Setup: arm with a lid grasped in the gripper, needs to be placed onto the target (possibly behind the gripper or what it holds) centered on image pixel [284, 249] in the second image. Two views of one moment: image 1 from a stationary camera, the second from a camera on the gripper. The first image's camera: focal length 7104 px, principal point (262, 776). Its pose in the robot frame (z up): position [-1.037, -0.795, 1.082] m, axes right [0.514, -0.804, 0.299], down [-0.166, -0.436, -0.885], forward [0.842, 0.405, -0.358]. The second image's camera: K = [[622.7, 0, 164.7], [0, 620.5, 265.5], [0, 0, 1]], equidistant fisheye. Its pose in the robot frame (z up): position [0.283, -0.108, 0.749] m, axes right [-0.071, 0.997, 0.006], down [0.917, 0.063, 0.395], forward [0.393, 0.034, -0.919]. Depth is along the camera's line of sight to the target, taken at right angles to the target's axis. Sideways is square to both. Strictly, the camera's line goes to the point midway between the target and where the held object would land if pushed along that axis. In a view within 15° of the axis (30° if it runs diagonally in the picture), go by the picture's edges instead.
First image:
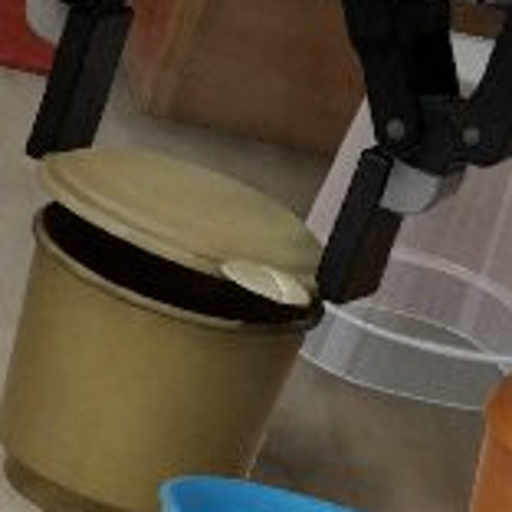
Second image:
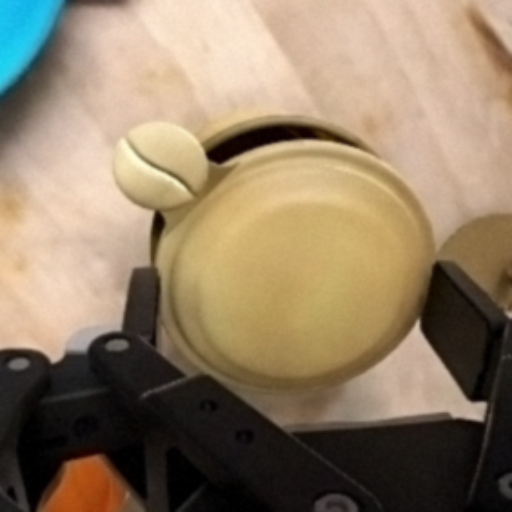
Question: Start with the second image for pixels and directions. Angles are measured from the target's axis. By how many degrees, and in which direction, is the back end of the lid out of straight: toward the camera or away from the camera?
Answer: 4°, away from the camera
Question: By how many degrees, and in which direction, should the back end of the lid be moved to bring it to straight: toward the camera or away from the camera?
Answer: 4°, toward the camera
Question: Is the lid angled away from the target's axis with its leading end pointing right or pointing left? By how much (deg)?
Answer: right, 3°
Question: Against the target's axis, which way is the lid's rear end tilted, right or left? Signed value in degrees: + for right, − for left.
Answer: -3
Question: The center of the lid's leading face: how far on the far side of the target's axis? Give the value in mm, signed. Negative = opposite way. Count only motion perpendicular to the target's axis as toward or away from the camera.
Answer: 7
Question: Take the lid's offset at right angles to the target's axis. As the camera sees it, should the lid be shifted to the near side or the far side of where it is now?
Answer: the near side
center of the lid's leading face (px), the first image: (188, 229)
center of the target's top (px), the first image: (179, 260)
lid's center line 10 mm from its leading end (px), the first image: (203, 189)
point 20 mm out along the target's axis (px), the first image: (205, 180)
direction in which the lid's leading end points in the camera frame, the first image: [-0.35, 0.89, 0.28]
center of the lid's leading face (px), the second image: (298, 278)
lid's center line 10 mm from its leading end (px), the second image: (305, 299)
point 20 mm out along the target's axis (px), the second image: (300, 281)
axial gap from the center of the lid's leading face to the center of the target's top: 6 mm
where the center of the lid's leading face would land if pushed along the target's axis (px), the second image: (293, 269)
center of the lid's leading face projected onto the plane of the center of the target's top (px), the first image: (180, 252)
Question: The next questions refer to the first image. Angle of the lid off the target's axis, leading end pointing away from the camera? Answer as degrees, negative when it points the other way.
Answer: -5
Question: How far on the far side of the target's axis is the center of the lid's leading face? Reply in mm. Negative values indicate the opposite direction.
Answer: 7
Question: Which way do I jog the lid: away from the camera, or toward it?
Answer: toward
